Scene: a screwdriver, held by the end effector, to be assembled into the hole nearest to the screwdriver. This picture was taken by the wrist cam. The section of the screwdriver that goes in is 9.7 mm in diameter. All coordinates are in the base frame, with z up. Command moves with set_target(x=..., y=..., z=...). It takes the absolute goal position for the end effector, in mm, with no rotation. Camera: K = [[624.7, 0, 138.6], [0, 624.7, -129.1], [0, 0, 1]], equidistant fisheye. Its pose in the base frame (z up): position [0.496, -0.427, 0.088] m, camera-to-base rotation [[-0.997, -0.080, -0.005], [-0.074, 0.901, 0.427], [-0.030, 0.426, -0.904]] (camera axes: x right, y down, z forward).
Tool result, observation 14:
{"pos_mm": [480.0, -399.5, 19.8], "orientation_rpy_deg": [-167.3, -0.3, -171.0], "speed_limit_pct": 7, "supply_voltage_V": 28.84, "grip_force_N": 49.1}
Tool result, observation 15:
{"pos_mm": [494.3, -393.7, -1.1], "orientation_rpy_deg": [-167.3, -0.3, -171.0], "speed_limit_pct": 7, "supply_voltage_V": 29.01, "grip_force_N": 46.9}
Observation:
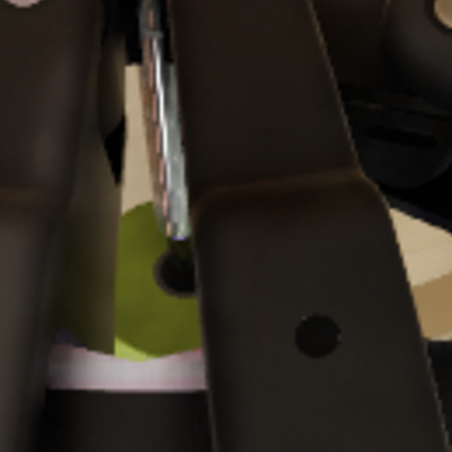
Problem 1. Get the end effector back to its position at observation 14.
set_target(x=480.0, y=-399.5, z=19.8)
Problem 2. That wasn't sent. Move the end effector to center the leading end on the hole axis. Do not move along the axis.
set_target(x=493.9, y=-393.8, z=1.1)
